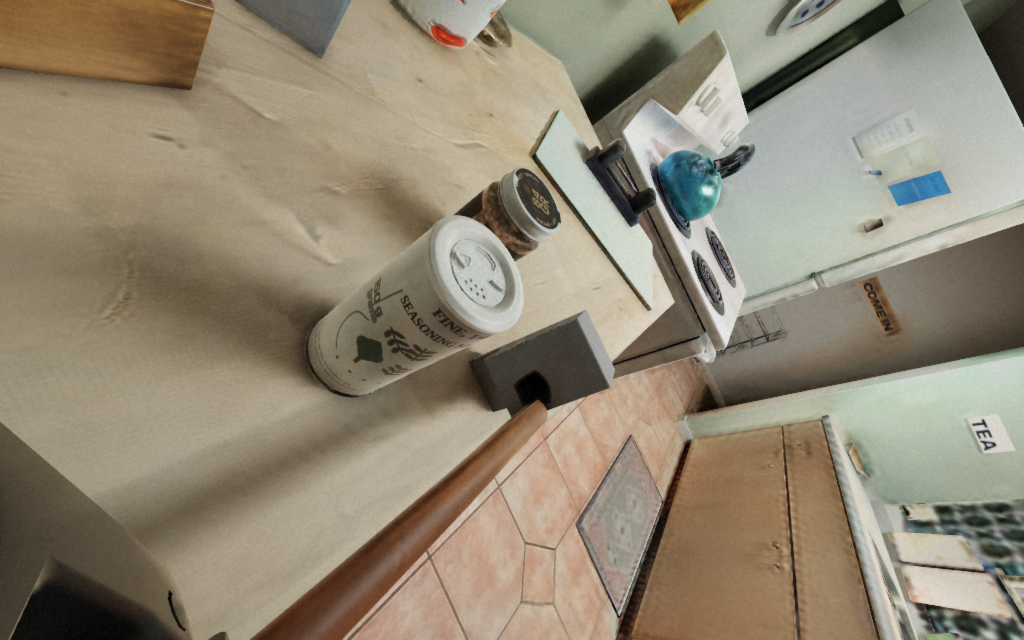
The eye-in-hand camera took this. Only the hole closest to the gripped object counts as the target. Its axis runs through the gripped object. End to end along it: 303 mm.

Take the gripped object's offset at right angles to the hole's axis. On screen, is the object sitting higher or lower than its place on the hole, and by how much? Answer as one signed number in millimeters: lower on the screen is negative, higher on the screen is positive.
-11 mm
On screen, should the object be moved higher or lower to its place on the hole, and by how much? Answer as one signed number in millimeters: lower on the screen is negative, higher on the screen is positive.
+11 mm
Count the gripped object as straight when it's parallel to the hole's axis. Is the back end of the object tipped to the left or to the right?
left
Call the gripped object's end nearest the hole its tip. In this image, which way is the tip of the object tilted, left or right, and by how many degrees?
Right, 11 degrees
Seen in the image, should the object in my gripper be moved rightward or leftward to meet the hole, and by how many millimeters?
Leftward, 3 mm
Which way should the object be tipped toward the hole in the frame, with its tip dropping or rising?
dropping
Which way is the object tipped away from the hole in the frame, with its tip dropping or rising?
rising
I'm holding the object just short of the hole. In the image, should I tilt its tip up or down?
Down
